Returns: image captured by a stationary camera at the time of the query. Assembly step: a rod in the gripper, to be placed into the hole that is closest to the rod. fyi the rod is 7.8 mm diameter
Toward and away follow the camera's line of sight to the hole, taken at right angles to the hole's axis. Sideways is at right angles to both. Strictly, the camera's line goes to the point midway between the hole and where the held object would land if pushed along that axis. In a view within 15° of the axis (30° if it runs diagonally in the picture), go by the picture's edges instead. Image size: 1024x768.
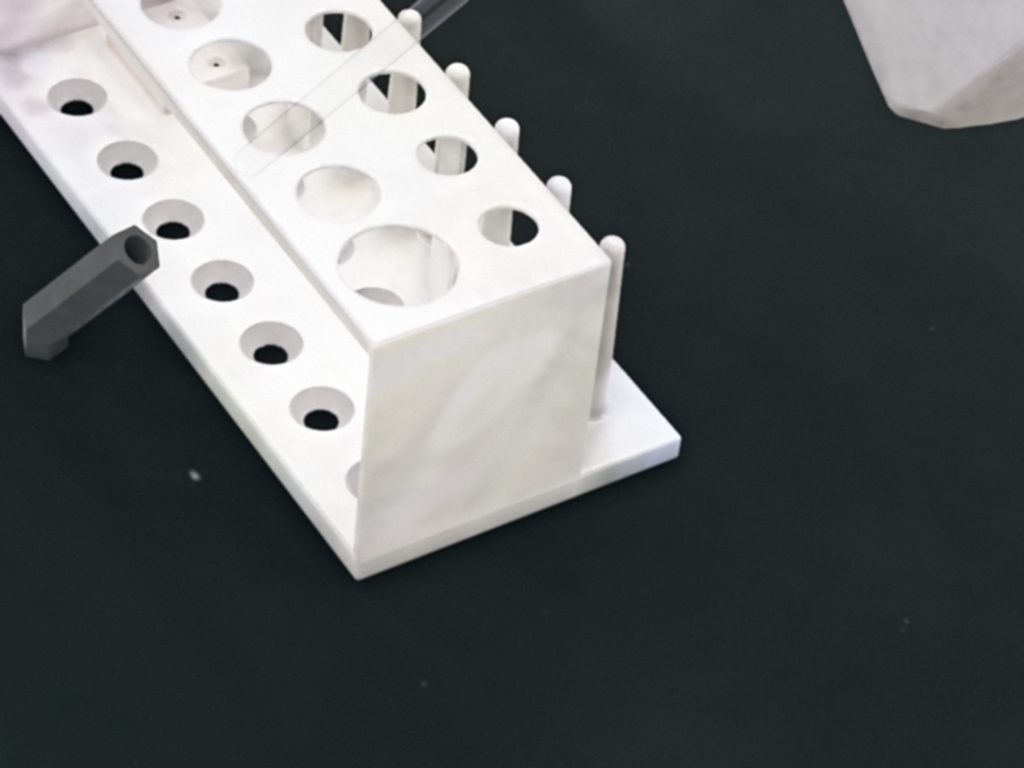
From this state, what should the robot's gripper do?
It's lined up and straight, so slide it straight in.
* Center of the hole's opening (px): (137, 249)
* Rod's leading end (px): (242, 167)
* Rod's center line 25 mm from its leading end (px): (294, 124)
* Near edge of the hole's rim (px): (128, 257)
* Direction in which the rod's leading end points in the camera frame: [-0.57, 0.39, 0.72]
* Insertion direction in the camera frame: [-0.60, 0.38, 0.71]
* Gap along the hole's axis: 51 mm
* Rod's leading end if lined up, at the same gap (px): (243, 169)
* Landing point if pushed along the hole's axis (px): (137, 248)
